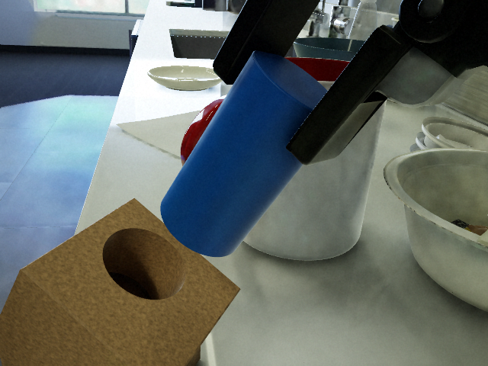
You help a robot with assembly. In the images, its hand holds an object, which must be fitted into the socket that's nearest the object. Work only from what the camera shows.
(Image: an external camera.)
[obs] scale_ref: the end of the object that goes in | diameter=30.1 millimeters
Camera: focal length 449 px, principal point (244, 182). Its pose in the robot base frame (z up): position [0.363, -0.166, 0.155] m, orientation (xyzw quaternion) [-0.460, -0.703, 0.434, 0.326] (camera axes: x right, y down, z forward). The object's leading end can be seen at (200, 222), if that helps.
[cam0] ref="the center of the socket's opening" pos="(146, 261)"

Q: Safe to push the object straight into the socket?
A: No. Move the object 7.8 mm left and 4.3 mm toward the camera. Then guide it straight in.

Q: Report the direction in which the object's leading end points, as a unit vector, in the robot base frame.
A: [0.02, -0.49, -0.87]

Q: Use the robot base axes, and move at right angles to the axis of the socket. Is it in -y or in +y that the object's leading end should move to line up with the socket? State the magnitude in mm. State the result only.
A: 6.2 mm -y

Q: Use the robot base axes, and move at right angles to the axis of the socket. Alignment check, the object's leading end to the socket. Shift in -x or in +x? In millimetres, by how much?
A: 5.3 mm +x

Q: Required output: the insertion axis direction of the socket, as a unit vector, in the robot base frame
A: [0.00, -0.50, -0.87]
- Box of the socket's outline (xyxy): [102, 228, 185, 299]
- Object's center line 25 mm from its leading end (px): (238, 169)
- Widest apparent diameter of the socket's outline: 89 px
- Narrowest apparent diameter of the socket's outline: 64 px
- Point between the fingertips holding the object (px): (271, 115)
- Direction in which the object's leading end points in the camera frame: [-0.52, 0.70, 0.49]
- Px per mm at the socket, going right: 2.8
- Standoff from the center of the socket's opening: 25.1 mm
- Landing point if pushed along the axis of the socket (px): (168, 266)
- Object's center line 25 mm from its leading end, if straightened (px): (238, 170)
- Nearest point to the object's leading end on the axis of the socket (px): (176, 216)
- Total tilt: 1.3°
